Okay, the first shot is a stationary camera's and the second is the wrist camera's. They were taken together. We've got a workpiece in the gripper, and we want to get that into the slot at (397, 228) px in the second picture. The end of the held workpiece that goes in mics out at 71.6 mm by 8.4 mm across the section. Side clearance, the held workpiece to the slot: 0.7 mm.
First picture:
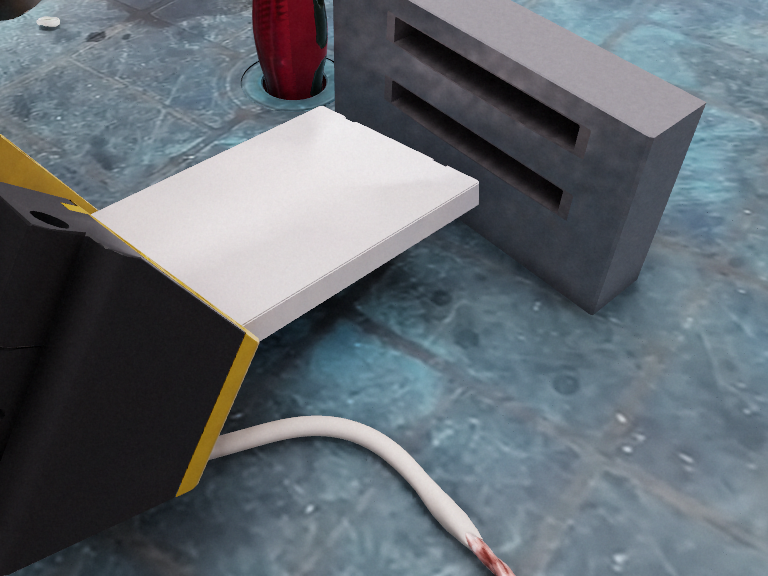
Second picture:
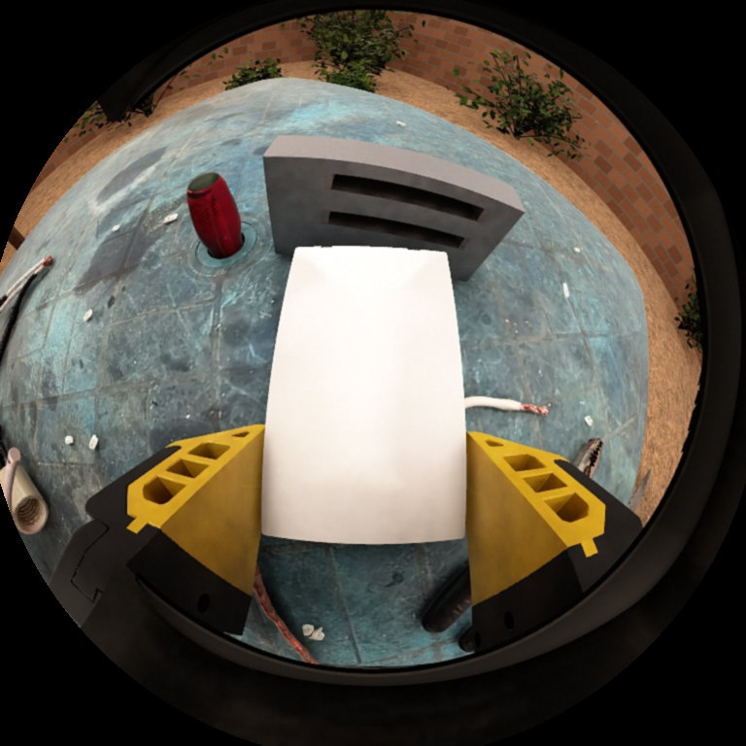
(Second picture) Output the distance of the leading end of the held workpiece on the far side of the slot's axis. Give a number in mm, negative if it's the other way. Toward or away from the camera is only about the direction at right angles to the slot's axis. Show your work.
The second picture: leading end at (370, 251), slot at (397, 228)
The first picture: leading end at (396, 149), slot at (470, 144)
Let g be the gap along the axis, d the offset away from the second picture's camera, and s the offset to the right in the second picture
s ≈ -13.3 mm
In the second picture it looks 10.8 mm out along the axis: 0.67 g + 0.74 d + 0.05 s = 10.8
In the first picture it looks -10.0 mm across the axis (down is positive): 0.78 d + 0.62 s = -10.0
Solving: g = 19.6 mm, d = -2.2 mm
=> -2.2
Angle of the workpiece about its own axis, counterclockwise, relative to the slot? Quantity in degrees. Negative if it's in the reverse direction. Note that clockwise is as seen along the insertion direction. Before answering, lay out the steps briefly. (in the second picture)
Across its leading end, its midline runs from (297, 252) to (444, 255)
Matched to the slot, that would run from (295, 243) to (440, 263)
So it's rolled about 10° counterclockwise
=> 10
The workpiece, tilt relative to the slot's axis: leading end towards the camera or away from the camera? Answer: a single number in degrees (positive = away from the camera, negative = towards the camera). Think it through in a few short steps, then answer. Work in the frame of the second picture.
Leading end at (370, 251)
50 mm back along its center line: (367, 346)
If it were straight, that would be at (365, 347)
The difference has a component of 1.1 px towards the camera
At about 0.99 px/mm, that's 1.1 / 0.99 = 1.1 mm
Its tail end leans asin(1.1 / 50) = 1° that way, so its leading end points away from the camera
=> 1
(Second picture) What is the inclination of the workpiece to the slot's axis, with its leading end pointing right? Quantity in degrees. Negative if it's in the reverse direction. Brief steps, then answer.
Leading end at (370, 251)
50 mm back along its center line: (367, 346)
If it were straight, that would be at (365, 347)
The difference has a component of 3.0 px right
At about 2.59 px/mm, that's 3.0 / 2.59 = 1.2 mm
Its tail end leans asin(1.2 / 50) = 1° that way, so its leading end points left
=> -1
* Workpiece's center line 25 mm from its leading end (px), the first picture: (335, 182)
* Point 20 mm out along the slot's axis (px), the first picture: (424, 170)
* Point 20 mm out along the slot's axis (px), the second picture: (398, 255)
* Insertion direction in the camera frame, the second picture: [0.04, -0.96, 0.29]
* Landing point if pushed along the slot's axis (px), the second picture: (372, 224)
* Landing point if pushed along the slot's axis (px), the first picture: (439, 125)
